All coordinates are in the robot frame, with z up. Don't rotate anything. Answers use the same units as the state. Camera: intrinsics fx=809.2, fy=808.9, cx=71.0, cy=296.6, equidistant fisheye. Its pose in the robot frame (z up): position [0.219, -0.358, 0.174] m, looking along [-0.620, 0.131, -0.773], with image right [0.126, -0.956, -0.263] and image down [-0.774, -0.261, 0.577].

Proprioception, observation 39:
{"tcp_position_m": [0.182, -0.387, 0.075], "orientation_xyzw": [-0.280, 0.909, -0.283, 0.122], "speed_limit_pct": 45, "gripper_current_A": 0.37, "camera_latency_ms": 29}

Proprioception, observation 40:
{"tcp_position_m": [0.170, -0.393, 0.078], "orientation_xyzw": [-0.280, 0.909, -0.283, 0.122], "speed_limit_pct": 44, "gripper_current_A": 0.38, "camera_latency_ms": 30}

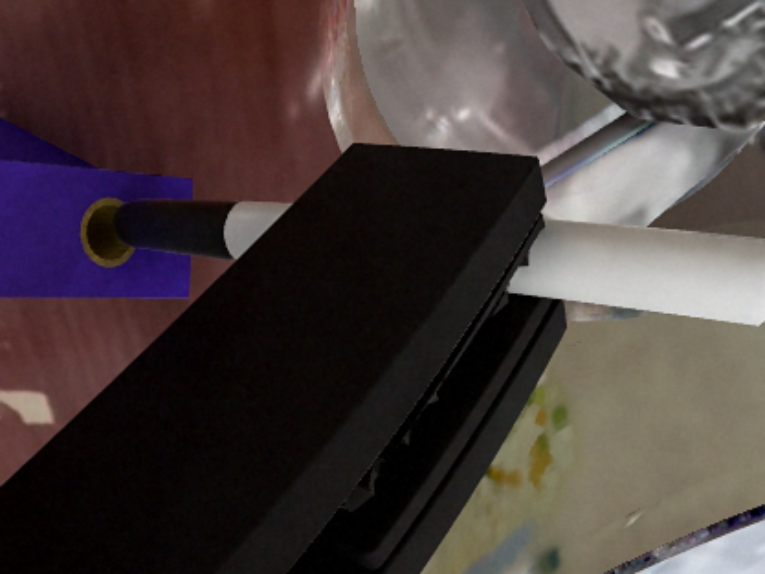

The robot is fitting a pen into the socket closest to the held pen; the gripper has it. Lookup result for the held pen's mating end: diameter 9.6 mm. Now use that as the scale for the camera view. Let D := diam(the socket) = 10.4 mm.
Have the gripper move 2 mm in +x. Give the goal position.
[0.172, -0.393, 0.078]
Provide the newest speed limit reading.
44%
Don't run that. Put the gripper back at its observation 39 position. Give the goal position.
[0.182, -0.387, 0.075]
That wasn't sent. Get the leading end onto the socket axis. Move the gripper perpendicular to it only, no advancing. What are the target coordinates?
[0.169, -0.391, 0.081]
